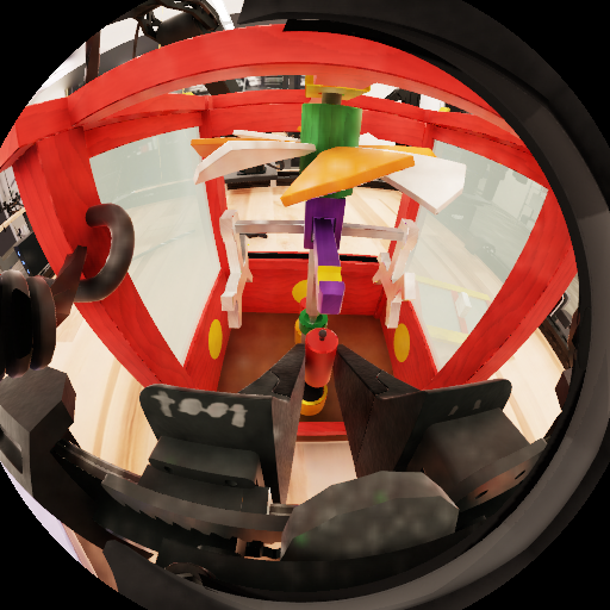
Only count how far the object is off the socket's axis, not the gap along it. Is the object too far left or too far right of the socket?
right

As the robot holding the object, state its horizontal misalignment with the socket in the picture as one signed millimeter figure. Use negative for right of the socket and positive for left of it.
-2 mm

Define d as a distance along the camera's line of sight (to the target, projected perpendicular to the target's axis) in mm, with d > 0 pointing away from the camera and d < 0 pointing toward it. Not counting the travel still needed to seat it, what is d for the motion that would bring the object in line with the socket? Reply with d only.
-2

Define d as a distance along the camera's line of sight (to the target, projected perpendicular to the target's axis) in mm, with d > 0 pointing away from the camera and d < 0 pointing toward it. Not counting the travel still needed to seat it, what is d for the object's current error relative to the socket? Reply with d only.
2
